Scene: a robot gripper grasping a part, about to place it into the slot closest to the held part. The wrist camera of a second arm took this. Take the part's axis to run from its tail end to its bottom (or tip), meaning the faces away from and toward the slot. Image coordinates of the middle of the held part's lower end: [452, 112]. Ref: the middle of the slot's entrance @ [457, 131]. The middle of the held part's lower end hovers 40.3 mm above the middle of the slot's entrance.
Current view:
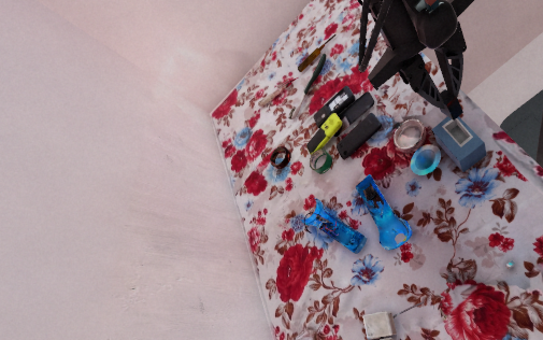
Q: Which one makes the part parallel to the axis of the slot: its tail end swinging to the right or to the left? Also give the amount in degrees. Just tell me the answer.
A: Right, 6.9 deg

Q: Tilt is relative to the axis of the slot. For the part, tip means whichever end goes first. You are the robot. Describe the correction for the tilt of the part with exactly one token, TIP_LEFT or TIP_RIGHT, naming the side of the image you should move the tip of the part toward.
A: TIP_LEFT

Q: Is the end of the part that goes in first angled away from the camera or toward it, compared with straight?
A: toward

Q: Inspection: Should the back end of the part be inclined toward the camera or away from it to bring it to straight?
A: The back end should be inclined 20.6° toward the camera.

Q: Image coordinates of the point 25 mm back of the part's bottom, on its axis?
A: [445, 97]

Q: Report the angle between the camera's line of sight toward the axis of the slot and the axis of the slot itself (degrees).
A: 36.8 deg

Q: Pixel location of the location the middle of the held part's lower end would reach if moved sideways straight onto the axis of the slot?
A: [452, 114]

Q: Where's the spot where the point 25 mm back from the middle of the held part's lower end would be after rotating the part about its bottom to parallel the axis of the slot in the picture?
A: [449, 100]

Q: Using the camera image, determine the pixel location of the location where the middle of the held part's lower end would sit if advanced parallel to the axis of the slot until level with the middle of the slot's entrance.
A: [457, 128]
